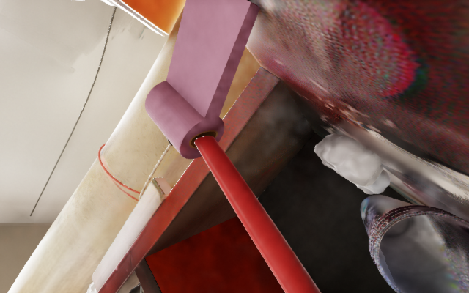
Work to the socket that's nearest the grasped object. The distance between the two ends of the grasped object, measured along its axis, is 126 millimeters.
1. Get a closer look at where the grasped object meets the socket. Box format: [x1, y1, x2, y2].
[170, 70, 300, 200]
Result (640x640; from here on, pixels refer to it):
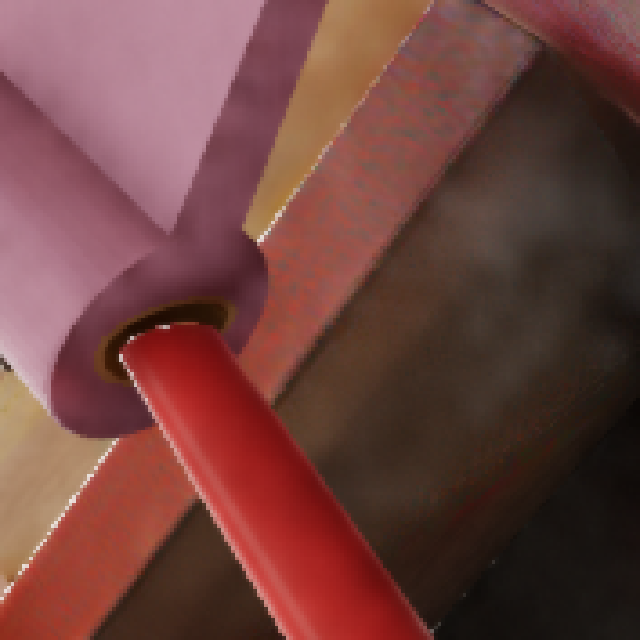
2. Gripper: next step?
Tilt the grasped object's tail end 8 degrees right and 3 degrees toward the camera, pivoting on its leading end. Move the grasped object 4 mm away from the camera. Then push it straight in.
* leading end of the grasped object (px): (164, 339)
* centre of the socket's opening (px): (166, 341)
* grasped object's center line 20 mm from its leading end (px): (248, 466)
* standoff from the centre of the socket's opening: 2 mm
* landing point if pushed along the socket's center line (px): (155, 329)
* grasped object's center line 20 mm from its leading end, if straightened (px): (266, 448)
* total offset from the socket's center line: 4 mm
